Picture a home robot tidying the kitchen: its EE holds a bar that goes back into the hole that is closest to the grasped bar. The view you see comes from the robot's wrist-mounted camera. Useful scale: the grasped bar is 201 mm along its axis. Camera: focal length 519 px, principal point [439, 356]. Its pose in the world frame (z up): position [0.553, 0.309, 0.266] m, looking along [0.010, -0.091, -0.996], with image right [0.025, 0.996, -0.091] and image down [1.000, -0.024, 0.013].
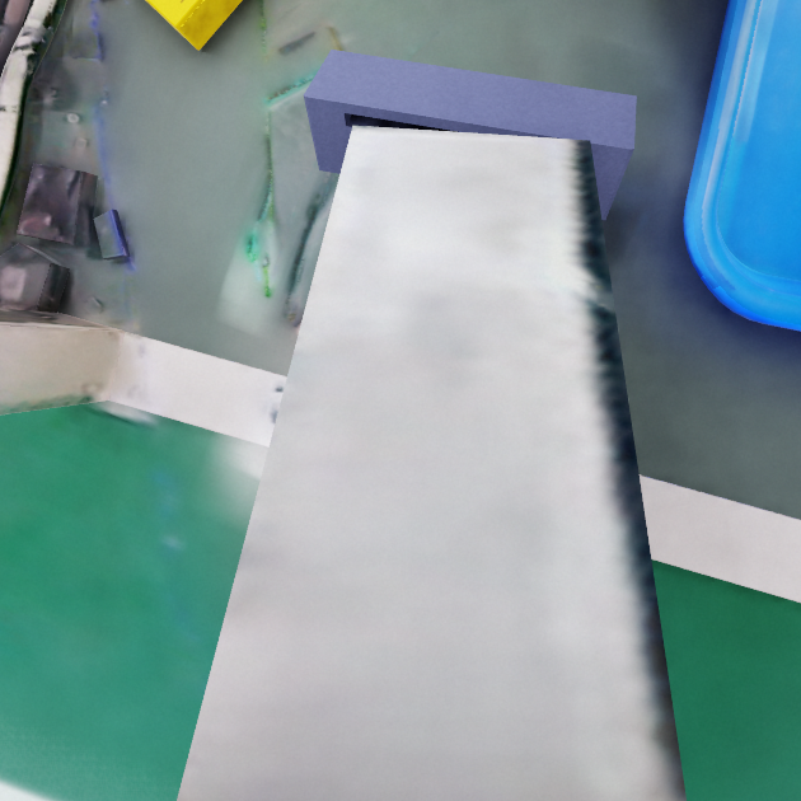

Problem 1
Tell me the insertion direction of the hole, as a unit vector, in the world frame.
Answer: [-0.82, 0.19, -0.54]

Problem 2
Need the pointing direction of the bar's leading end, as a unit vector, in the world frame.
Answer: [-0.83, 0.04, -0.55]

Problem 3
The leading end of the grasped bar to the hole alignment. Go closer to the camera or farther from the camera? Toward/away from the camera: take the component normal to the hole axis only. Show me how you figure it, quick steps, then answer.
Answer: Leading end at [470, 139], hole at [440, 135]
Gap along the axis ≈ 26.4 mm
Pushed straight in, it lands at [484, 94]
Its miss has a component of 54.0 px closer to the camera
Scale that way ≈ 2.38 px/mm
Offset = 54.0 / 2.38 = 22.7 mm
Answer: Farther

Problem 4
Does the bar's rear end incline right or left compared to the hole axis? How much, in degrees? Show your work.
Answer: Leading end at [470, 139]
50 mm back along its center line: [464, 248]
If it were straight, that would be at [437, 248]
The difference has a component of 25.0 px right
At about 3.52 px/mm, that's 25.0 / 3.52 = 7.1 mm
Its rear end leans asin(7.1 / 50) = 8° that way, so its leading end points left
Answer: Right, 8°

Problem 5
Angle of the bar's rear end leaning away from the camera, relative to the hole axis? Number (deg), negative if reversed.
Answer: -3

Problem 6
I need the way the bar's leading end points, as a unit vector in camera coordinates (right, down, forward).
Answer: [0.07, -0.84, 0.54]

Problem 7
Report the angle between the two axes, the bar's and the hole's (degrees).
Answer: 9°
